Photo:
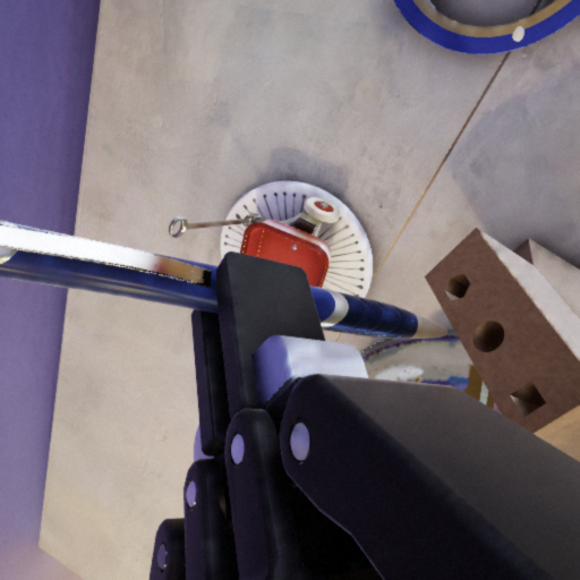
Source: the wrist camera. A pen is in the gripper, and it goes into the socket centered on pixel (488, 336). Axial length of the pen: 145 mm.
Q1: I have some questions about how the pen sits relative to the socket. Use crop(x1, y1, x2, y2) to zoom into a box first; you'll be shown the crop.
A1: crop(290, 210, 580, 500)
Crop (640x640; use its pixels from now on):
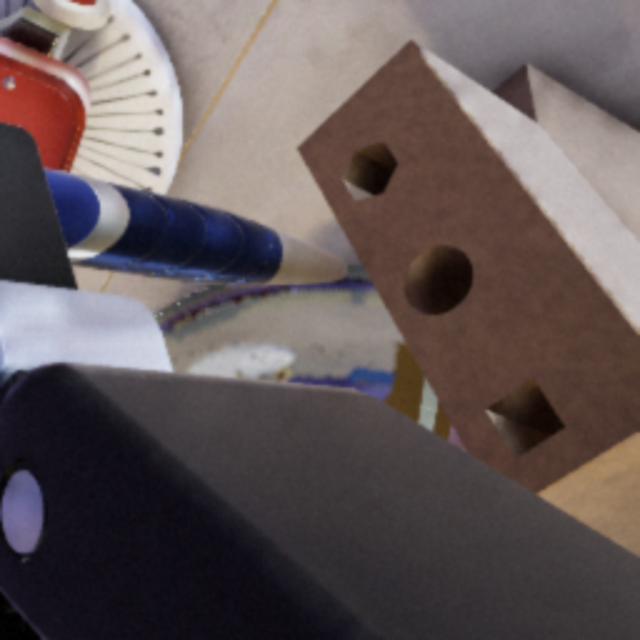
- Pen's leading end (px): (340, 270)
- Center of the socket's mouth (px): (437, 279)
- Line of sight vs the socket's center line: 38.0°
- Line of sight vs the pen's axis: 42.1°
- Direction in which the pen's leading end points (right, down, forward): [0.86, 0.17, 0.48]
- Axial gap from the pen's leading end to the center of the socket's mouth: 33 mm
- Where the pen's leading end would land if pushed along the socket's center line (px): (475, 332)
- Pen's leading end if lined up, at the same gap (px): (306, 215)
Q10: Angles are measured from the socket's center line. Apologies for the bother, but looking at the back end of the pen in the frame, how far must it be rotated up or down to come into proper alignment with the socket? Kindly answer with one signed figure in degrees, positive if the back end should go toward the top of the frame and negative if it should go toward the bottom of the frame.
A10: +10.0°
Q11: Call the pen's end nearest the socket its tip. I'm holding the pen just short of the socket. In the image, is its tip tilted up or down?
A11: Up
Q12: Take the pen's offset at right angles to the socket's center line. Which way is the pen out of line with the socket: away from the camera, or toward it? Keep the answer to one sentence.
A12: It is out of line toward the camera.
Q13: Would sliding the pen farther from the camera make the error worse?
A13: No
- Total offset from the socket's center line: 12 mm
